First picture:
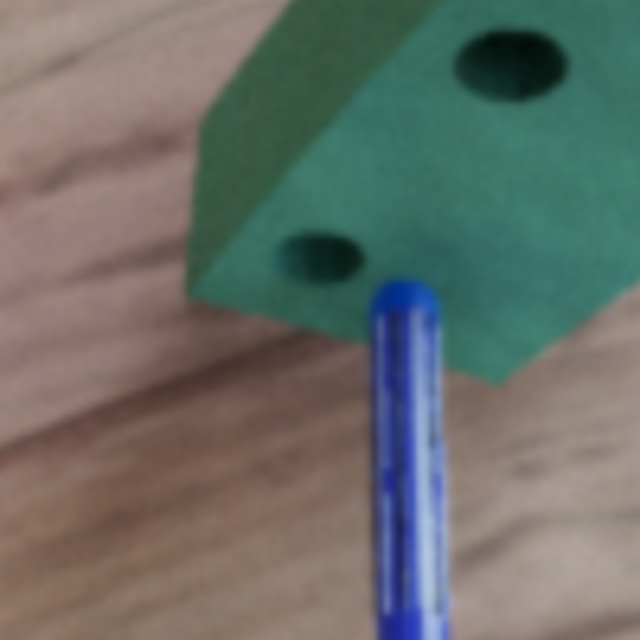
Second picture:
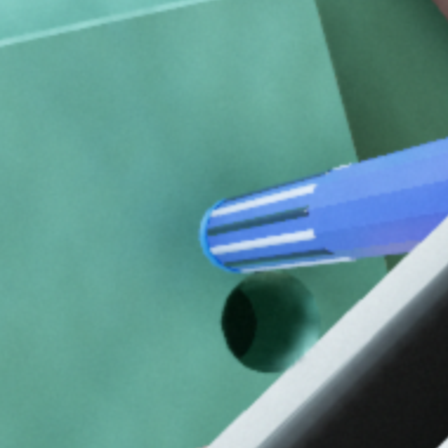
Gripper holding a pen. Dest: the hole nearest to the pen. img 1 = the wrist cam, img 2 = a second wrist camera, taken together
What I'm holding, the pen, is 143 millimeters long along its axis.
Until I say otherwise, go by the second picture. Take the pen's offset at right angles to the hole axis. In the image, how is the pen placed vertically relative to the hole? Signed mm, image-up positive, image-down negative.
+8.1 mm
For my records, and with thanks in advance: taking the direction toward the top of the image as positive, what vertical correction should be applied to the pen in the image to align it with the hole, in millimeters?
-8.1 mm
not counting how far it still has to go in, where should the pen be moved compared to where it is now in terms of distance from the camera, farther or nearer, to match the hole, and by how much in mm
farther, 3.4 mm
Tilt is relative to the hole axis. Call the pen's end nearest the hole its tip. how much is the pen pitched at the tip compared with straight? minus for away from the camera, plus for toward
-3°
